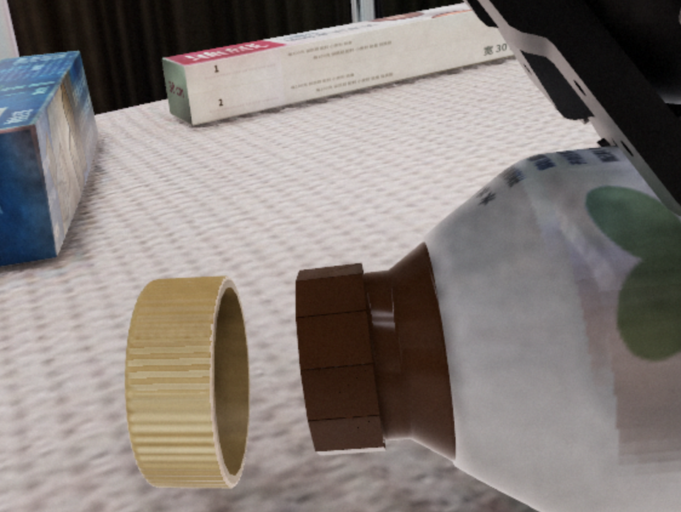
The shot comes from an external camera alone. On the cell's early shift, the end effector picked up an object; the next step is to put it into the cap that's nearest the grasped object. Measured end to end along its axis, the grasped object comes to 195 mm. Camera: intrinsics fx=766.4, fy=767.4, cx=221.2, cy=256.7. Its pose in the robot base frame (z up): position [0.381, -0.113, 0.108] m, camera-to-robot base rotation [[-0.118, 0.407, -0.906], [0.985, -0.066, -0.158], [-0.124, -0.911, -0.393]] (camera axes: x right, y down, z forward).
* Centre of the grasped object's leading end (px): (309, 361)
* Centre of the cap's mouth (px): (233, 379)
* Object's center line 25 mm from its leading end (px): (455, 347)
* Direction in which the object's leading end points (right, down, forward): [-0.97, 0.13, 0.20]
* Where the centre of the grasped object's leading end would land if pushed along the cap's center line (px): (230, 363)

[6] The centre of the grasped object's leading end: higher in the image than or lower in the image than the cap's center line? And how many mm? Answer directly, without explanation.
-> 2.9 mm higher

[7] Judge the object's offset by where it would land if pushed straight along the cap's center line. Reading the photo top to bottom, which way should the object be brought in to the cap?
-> Toward the bottom

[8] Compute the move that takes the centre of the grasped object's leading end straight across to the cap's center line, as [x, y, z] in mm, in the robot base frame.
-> [-0.7, 0.0, -3.8]

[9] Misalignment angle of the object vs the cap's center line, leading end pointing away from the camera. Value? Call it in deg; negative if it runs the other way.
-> 1

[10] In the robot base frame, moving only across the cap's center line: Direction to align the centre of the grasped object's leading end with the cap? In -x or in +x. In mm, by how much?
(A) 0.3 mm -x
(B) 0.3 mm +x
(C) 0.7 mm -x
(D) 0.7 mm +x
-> C

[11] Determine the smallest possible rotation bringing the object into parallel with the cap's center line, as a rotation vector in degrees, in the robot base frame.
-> [-4, 0, -1]

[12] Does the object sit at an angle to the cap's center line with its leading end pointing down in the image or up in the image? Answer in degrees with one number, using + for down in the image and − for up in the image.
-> 4

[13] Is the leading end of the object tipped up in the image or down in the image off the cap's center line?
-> Down

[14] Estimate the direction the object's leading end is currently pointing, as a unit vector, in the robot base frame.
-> [-0.01, -1.00, -0.07]
